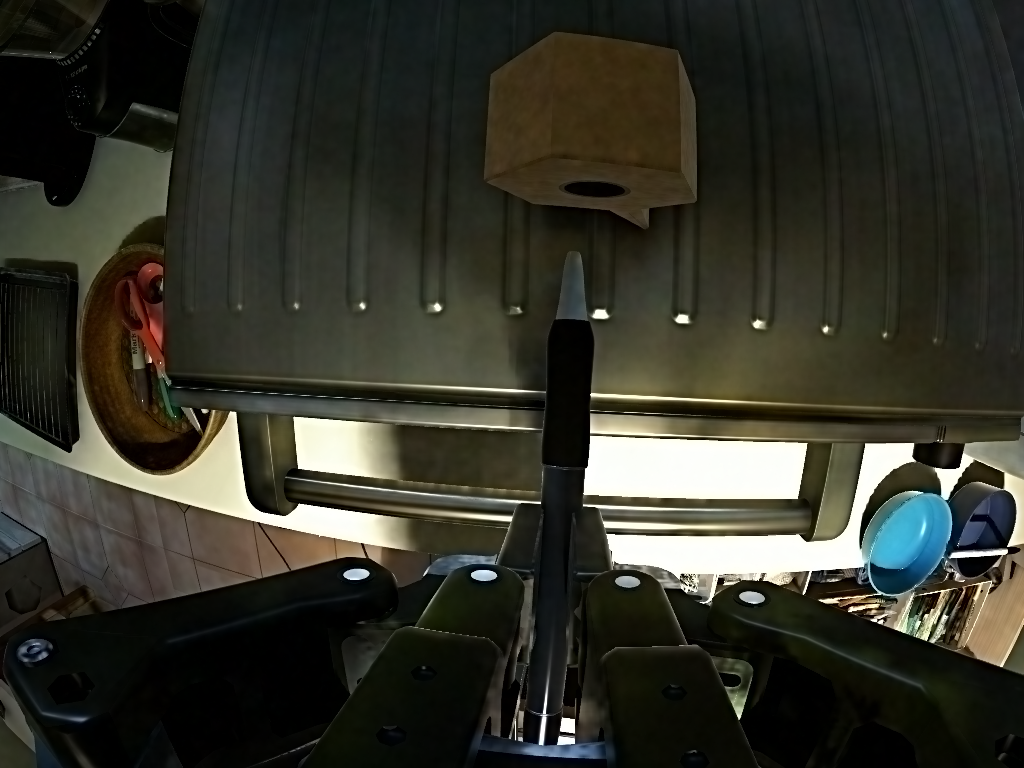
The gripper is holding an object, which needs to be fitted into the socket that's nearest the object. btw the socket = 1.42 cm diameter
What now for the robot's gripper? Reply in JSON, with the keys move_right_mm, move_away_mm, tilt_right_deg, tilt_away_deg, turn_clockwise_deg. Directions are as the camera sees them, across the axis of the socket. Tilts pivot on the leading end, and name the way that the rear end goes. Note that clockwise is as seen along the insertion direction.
{"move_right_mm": 4.2, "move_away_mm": 0.3, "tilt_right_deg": -1, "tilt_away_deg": 8, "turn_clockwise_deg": 0}

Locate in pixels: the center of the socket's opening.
(594, 189)

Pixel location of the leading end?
(573, 252)

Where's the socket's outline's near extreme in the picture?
(595, 182)

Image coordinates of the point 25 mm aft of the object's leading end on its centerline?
(569, 361)

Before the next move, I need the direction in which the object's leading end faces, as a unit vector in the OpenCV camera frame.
[0.05, -1.00, -0.02]

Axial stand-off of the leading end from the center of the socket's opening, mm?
15.2 mm

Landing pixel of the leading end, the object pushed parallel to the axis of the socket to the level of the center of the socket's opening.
(576, 188)

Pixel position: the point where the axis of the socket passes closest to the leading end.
(592, 253)

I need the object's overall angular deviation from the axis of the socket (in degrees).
8
